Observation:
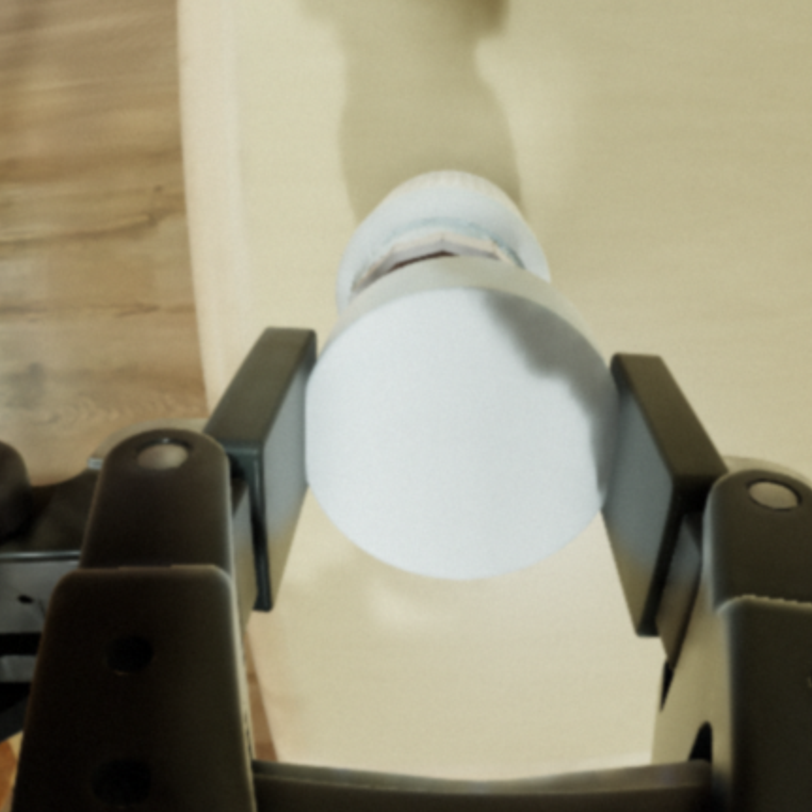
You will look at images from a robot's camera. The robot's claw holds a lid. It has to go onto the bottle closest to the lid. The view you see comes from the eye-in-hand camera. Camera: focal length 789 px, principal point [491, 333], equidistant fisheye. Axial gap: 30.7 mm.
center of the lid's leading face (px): [461, 398]
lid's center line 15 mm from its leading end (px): [460, 442]
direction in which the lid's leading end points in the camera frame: [-0.03, -0.32, 0.95]
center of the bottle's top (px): [443, 340]
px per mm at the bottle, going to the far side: 5.1

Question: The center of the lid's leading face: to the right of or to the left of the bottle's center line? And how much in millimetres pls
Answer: right, 3.2 mm

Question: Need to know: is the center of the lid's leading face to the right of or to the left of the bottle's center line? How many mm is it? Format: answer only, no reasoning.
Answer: right, 3.2 mm
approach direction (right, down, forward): [-0.04, -0.27, 0.96]
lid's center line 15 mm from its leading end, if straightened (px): [461, 437]

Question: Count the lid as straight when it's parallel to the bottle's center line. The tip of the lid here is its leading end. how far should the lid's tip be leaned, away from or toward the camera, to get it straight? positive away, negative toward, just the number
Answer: +3°

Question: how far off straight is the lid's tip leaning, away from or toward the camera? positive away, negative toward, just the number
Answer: -3°
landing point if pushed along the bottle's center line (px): [460, 340]
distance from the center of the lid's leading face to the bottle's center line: 3.2 mm
